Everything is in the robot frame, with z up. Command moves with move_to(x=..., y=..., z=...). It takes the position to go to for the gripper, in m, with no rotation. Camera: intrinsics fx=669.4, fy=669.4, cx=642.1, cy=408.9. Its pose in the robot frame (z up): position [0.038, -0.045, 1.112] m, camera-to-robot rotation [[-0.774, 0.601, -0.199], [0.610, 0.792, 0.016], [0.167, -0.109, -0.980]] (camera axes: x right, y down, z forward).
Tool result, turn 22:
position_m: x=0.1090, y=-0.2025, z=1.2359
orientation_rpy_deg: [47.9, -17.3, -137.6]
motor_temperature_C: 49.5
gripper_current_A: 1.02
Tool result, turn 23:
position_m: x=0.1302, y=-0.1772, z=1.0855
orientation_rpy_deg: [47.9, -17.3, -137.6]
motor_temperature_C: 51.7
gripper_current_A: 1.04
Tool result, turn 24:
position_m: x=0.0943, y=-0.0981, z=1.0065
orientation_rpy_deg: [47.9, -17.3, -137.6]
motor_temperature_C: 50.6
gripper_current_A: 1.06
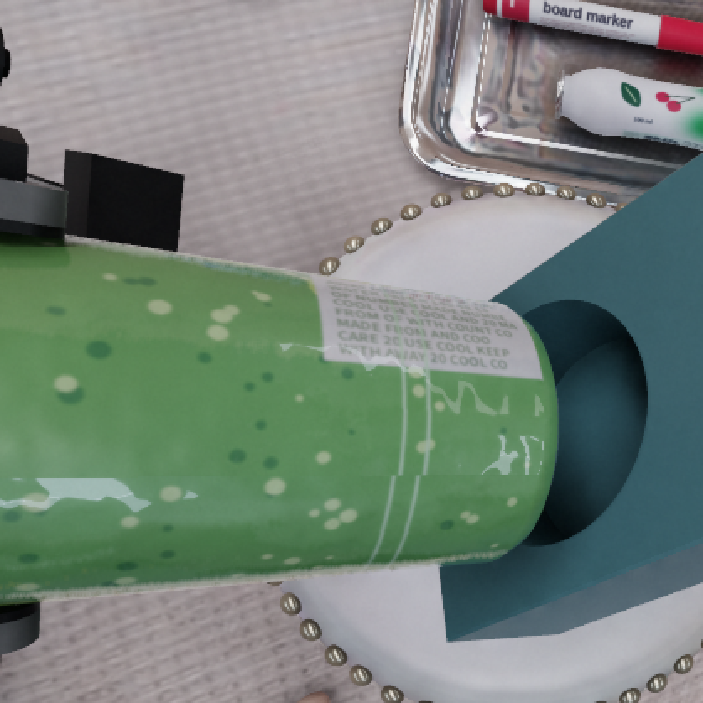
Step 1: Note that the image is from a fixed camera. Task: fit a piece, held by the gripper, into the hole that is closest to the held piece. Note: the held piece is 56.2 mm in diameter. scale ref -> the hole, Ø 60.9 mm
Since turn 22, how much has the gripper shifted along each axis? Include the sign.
x=-0.0147, y=0.1044, z=-0.2294
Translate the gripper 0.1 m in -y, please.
move_to(x=0.0943, y=-0.1981, z=1.0065)
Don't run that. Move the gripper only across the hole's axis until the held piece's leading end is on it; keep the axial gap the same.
move_to(x=0.0914, y=-0.1033, z=1.0045)
